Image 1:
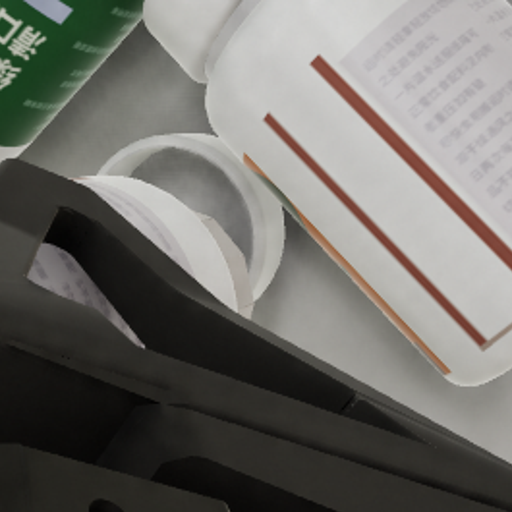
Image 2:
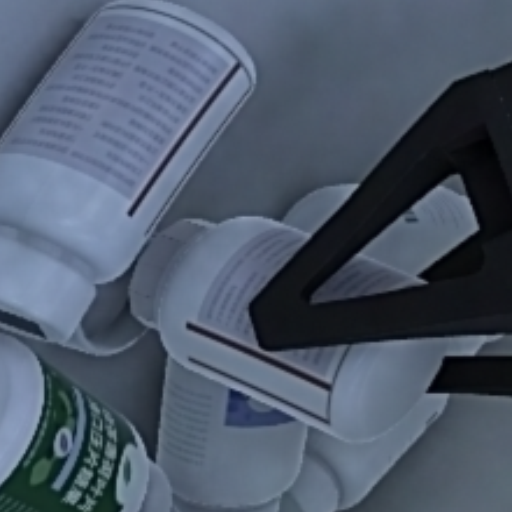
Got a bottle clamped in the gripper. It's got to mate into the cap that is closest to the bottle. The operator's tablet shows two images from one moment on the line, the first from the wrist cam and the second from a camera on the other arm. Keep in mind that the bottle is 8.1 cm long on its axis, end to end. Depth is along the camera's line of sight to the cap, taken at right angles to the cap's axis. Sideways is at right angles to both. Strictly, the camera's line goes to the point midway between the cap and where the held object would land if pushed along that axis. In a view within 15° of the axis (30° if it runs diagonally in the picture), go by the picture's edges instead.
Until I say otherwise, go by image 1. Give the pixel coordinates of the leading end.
(171, 294)
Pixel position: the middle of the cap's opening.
(166, 238)
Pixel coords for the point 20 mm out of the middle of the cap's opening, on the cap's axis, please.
(120, 253)
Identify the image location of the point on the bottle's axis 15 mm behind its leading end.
(129, 306)
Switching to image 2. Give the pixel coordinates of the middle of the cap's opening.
(125, 291)
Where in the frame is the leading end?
(172, 272)
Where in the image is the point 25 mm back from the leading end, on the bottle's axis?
(239, 297)
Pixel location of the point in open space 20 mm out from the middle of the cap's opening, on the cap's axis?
(178, 304)
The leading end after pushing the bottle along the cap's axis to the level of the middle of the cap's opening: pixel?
(148, 266)
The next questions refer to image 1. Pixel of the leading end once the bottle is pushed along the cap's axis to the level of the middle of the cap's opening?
(190, 285)
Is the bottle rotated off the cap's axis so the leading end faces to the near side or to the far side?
Near side
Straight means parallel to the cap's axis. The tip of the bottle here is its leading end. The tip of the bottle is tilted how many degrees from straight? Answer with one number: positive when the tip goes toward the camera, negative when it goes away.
+4°
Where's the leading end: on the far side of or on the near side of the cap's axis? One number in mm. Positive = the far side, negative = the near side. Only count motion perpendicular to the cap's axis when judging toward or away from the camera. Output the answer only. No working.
-1.2
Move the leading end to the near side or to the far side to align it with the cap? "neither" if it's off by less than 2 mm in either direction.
neither
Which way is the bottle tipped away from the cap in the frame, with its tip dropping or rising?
dropping
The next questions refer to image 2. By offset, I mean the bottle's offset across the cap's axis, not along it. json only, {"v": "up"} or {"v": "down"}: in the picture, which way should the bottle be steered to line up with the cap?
{"v": "down"}
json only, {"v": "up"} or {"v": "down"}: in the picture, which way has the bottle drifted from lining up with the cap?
{"v": "up"}
